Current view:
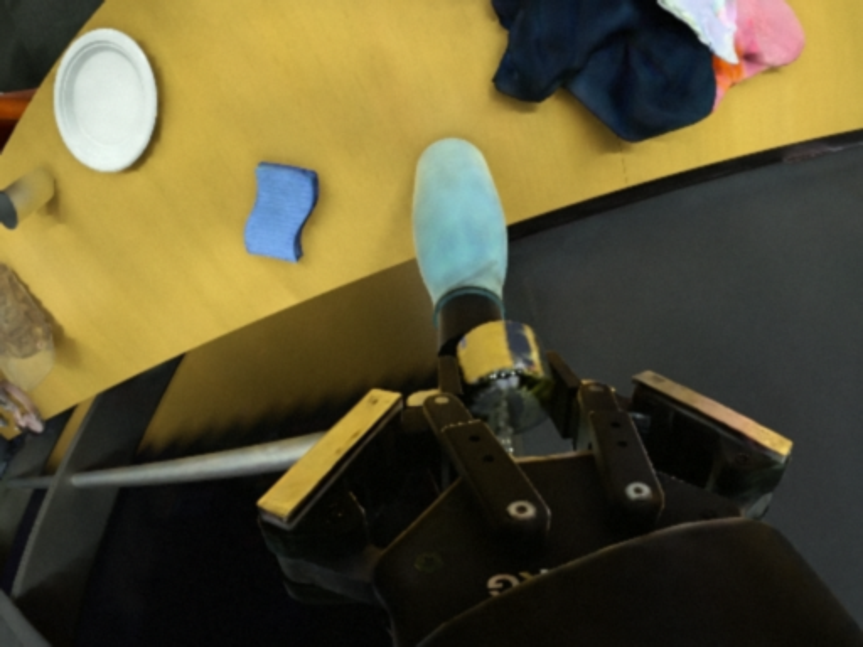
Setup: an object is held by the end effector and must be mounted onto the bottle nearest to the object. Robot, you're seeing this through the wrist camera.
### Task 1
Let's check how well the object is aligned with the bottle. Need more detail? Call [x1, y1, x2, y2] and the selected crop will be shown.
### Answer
[400, 270, 610, 480]
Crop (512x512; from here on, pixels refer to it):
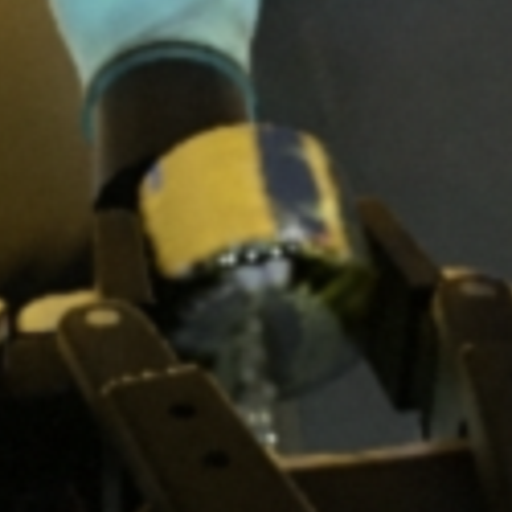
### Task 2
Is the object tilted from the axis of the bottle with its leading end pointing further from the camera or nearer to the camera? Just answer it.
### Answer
further
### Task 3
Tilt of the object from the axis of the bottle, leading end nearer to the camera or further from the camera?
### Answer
further
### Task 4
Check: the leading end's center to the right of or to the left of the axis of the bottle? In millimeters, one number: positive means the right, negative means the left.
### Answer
11.6
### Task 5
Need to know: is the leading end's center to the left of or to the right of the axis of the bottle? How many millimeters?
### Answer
right, 11.6 mm
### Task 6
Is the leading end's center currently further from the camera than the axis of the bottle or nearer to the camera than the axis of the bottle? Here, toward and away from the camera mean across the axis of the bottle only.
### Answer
nearer
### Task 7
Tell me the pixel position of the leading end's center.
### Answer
(242, 210)
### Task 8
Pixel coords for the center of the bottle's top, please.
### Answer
(179, 215)
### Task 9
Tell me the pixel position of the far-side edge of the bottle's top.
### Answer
(188, 271)
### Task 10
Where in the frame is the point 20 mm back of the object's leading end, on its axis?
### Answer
(258, 292)
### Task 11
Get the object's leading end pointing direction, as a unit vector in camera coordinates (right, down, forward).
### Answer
[0.00, -0.60, 0.80]
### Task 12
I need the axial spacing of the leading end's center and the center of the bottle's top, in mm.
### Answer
10.0 mm
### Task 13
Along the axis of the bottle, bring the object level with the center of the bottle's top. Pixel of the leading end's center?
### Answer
(235, 171)
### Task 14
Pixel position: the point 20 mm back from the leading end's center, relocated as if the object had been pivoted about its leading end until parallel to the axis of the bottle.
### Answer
(256, 298)
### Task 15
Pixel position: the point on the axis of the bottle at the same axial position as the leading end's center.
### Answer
(183, 254)
